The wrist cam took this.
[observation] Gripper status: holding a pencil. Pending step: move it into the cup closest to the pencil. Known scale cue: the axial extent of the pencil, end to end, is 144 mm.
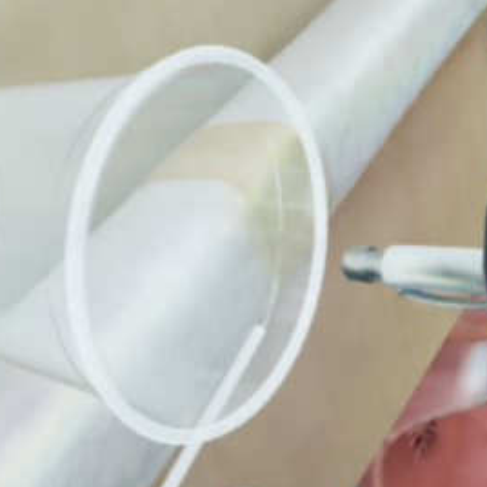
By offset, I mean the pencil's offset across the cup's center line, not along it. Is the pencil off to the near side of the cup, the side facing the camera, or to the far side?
far

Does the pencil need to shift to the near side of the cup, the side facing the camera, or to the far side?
near

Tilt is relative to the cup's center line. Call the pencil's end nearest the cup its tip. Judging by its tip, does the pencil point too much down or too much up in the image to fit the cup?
down

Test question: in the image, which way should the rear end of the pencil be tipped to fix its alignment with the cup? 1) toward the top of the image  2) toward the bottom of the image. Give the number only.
2

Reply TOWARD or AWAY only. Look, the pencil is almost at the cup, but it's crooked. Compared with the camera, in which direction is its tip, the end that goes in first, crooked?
AWAY

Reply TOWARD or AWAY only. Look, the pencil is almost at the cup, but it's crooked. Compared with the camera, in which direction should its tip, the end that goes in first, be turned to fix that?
TOWARD

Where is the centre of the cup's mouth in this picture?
(225, 249)

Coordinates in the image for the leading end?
(351, 263)

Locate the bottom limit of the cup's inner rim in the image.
(202, 429)

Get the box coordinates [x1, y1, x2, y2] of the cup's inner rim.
[89, 63, 322, 429]

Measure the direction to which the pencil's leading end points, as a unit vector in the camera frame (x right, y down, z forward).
[-0.82, -0.05, 0.57]

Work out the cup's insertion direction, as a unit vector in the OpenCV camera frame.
[-0.89, -0.11, 0.44]

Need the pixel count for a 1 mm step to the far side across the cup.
2.6

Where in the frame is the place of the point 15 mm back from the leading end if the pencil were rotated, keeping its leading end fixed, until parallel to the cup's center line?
(409, 270)

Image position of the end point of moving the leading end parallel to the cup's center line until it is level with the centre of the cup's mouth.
(244, 249)

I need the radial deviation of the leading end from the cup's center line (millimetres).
7.4 mm
